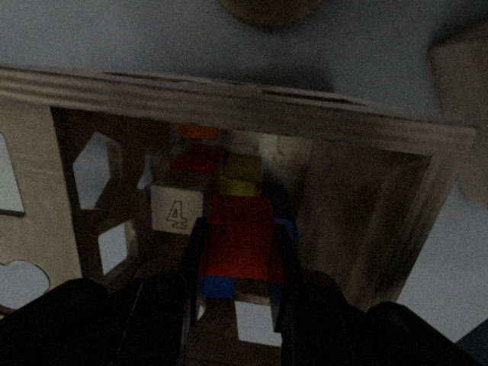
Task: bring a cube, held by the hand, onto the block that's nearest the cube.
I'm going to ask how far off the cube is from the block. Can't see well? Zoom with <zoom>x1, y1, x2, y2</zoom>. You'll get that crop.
<zoom>160, 140, 320, 300</zoom>
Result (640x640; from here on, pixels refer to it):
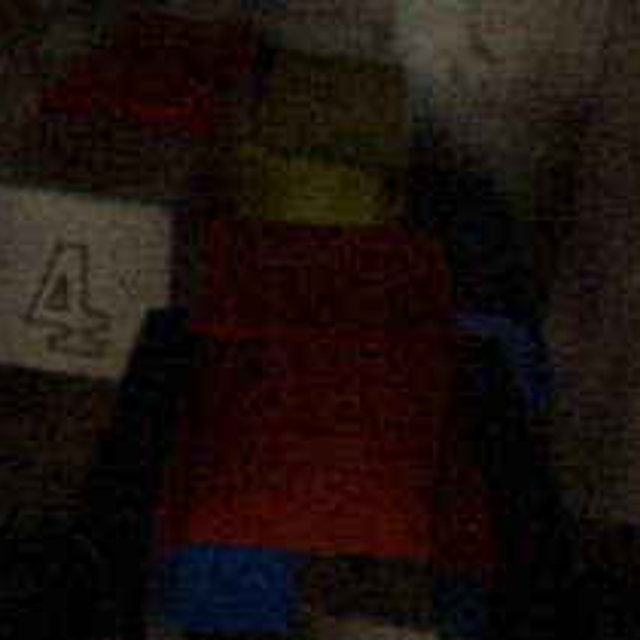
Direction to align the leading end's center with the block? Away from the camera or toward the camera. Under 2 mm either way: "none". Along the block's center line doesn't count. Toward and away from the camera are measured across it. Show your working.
Leading end at (320,318), block at (313,234)
Gap along the axis ≈ 34.7 mm
Pushed straight on, it lands at (337,205)
Its miss has a component of 32.1 px toward the camera
Scale that way ≈ 5.43 px/mm
Offset = 32.1 / 5.43 = 5.9 mm
=> away
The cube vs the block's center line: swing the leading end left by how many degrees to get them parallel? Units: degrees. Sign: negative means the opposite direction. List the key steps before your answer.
Leading end at (320,318)
20 mm back along its center line: (316,411)
If it were straight, that would be at (306,413)
The difference has a component of 9.2 px right
At about 8.83 px/mm, that's 9.2 / 8.83 = 1.0 mm
Its back end leans asin(1.0 / 20) = 3° that way, so its leading end points left
=> -3
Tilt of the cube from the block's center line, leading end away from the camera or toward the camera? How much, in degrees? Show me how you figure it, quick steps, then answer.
Leading end at (320,318)
20 mm back along its center line: (316,411)
If it were straight, that would be at (306,413)
The difference has a component of 2.7 px toward the camera
At about 7.25 px/mm, that's 2.7 / 7.25 = 0.4 mm
Its back end leans asin(0.4 / 20) = 1° that way, so its leading end points away from the camera
=> 1 deg away
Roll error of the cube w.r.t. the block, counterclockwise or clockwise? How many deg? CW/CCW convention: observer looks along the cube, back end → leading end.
3 deg counterclockwise
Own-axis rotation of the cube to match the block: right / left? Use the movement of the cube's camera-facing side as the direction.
right
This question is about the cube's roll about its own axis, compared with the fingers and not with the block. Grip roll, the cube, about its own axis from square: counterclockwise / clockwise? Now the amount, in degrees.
1 deg counterclockwise
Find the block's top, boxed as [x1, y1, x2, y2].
[223, 144, 410, 318]
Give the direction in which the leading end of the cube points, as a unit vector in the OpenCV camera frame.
[0.01, -0.39, 0.92]
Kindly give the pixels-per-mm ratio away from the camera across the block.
5.3
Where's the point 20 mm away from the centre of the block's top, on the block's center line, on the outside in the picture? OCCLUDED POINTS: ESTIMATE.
(302,296)
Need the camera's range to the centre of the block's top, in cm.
16.4 cm
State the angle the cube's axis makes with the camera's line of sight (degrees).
31
